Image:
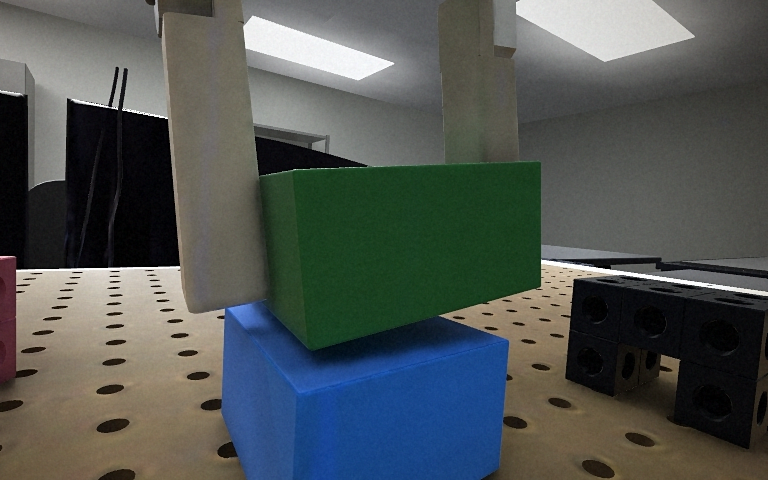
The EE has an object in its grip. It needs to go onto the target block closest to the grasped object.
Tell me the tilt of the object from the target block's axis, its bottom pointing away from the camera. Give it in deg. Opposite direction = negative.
4.6

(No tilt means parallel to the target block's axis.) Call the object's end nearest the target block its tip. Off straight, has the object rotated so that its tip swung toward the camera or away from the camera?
Away from the camera

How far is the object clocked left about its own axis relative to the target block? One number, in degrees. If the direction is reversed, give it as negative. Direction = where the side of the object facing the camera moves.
5.5

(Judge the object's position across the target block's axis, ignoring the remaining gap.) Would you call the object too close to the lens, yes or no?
No

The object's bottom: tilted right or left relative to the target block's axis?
right
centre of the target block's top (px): [350, 322]
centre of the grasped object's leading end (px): [379, 286]
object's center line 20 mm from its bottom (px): [374, 213]
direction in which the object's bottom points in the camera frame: [0.06, 0.99, 0.14]
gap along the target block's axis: 8.5 mm
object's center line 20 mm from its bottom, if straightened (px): [383, 213]
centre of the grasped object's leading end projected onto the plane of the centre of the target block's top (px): [377, 316]
